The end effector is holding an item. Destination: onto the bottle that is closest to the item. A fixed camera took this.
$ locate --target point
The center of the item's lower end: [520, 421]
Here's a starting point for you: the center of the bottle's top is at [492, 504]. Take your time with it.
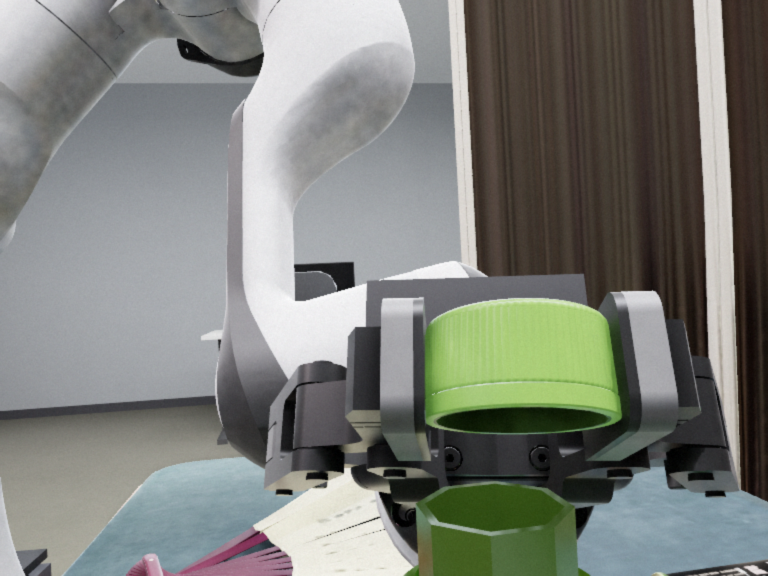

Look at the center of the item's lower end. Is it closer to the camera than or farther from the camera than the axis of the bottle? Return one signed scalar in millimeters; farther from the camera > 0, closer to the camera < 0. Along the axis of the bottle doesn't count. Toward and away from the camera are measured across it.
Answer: -0.4

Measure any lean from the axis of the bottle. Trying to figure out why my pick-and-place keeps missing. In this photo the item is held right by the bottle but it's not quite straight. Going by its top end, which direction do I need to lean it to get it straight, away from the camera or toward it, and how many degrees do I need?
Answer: Toward the camera, 21°
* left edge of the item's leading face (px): [424, 423]
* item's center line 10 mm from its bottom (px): [516, 359]
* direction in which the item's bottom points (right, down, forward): [-0.01, 0.94, -0.35]
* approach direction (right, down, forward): [0.05, 1.00, -0.01]
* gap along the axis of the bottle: 13.3 mm
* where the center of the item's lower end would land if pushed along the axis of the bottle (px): [524, 506]
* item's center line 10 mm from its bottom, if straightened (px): [516, 358]
